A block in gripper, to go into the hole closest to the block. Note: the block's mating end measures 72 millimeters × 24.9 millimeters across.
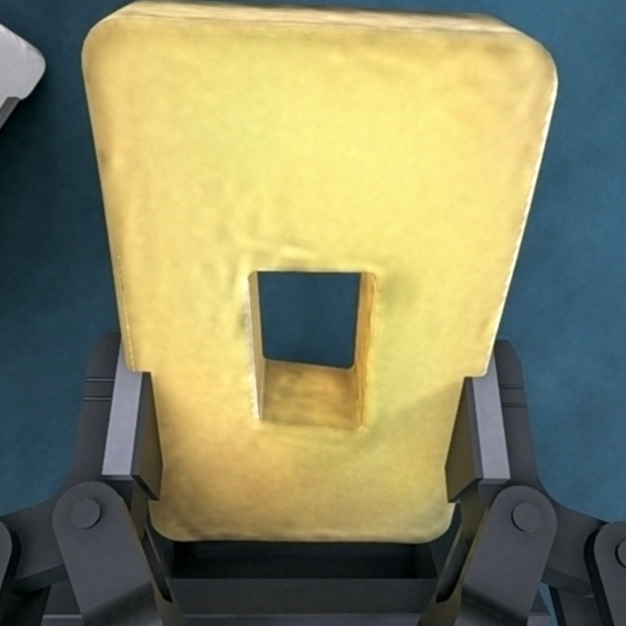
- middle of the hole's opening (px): (299, 543)
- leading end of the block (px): (301, 506)
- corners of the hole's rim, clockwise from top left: (172, 511), (419, 513), (438, 578), (157, 578)
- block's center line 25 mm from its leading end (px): (304, 435)
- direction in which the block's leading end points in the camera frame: [-0.04, 0.82, 0.57]
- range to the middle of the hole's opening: 18.5 cm
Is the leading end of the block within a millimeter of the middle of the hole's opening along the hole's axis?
no
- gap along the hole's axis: 16.4 mm
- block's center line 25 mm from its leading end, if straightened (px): (305, 425)
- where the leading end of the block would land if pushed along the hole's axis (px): (298, 554)
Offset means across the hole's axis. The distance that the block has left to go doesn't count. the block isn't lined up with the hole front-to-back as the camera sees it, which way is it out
forward, toward the camera
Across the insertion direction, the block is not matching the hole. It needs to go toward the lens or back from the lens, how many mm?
Back from the lens, 4.4 mm.
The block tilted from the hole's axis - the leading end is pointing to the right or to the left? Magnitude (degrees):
0°
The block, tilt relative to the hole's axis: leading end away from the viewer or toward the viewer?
away
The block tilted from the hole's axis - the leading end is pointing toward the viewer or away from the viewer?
away
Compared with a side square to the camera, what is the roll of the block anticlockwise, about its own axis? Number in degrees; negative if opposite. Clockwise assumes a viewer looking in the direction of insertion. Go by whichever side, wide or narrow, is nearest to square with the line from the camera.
2
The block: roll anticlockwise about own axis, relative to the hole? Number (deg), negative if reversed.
-1
